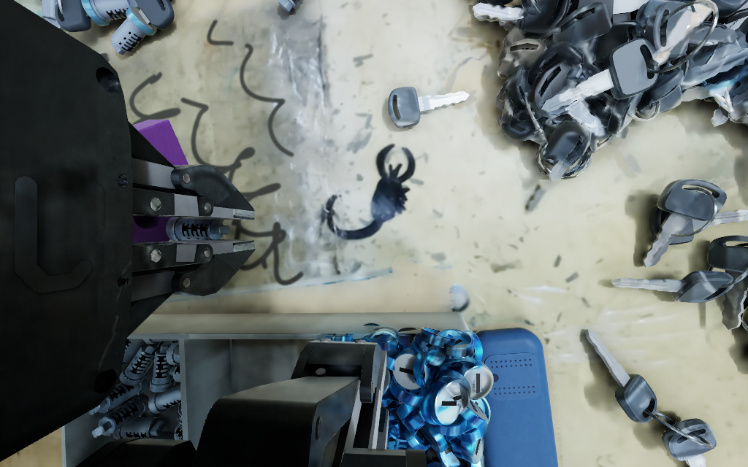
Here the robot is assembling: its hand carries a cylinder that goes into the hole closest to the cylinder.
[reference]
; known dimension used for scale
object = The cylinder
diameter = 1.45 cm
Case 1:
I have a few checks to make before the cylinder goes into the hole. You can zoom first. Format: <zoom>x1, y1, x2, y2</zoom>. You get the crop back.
<zoom>130, 150, 270, 290</zoom>
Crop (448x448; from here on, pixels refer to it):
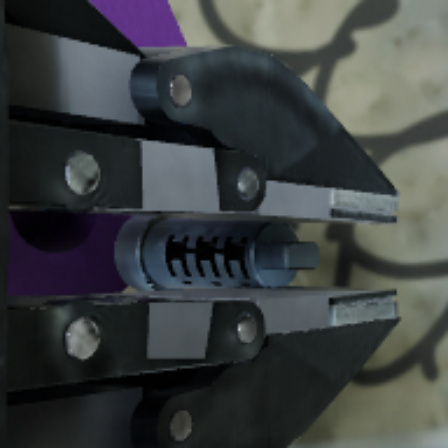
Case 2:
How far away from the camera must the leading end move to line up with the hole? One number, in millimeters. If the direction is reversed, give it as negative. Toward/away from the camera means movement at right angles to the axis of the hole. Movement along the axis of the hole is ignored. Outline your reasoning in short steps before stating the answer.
Leading end at (148, 252), hole at (56, 204)
Gap along the axis ≈ 14.3 mm
Pushed straight in, it lands at (76, 250)
Its miss has a component of 20.9 px farther from the camera
Scale that way ≈ 5.02 px/mm
Offset = 20.9 / 5.02 = 4.2 mm
So: -4.2
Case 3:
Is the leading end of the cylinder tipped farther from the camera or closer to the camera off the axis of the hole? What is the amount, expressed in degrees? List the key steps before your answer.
If it were straight, the cylinder would be seen about 48° from end-on
It's seen about 46° from end-on
Its rear end leans 48 - 46 = 2° closer to the camera, so its leading end points farther from the camera
So: 2° farther
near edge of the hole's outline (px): (8, 201)
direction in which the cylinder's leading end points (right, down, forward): [-0.99, -0.02, 0.16]
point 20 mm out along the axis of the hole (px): (159, 206)
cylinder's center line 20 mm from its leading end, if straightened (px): (250, 255)
